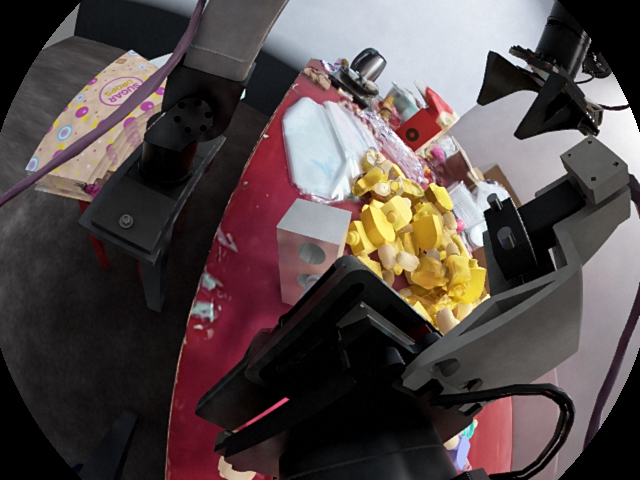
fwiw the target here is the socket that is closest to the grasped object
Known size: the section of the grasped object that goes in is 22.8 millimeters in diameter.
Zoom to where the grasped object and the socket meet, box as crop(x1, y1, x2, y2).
crop(270, 240, 370, 340)
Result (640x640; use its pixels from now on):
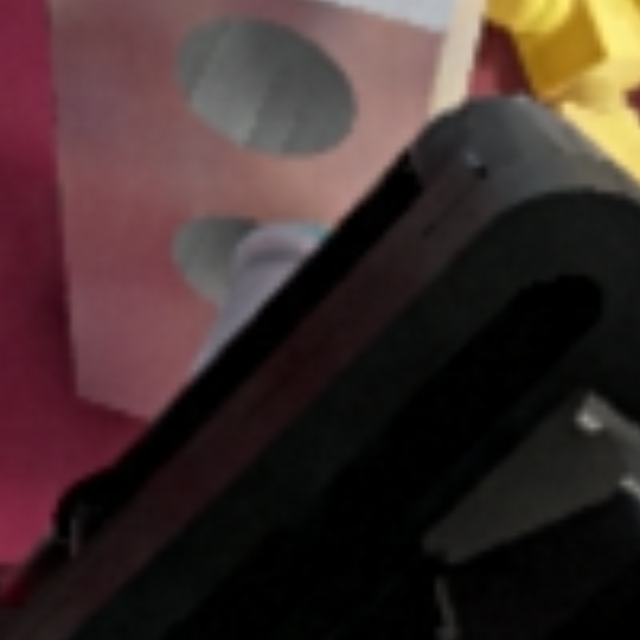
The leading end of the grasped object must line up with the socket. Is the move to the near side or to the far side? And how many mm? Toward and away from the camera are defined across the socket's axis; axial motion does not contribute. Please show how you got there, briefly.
Leading end at [319, 273], socket at [249, 271]
Gap along the axis ≈ 1.1 mm
Pushed straight in, it lands at [321, 267]
Its miss has a component of 31.4 px to the near side
Scale that way ≈ 4.04 px/mm
Offset = 31.4 / 4.04 = 7.8 mm
Answer: 7.8 mm to the far side
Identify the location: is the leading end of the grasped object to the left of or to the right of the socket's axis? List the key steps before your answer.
Leading end at [319, 273], socket at [249, 271]
Gap along the axis ≈ 1.1 mm
Pushed straight in, it lands at [321, 267]
Its miss has a component of 64.5 px right
Scale that way ≈ 7.08 px/mm
Offset = 64.5 / 7.08 = 9.1 mm
Answer: right
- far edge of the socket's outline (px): [233, 313]
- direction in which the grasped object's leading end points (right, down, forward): [0.31, -0.63, 0.71]
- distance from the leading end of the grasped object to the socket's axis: 12.0 mm
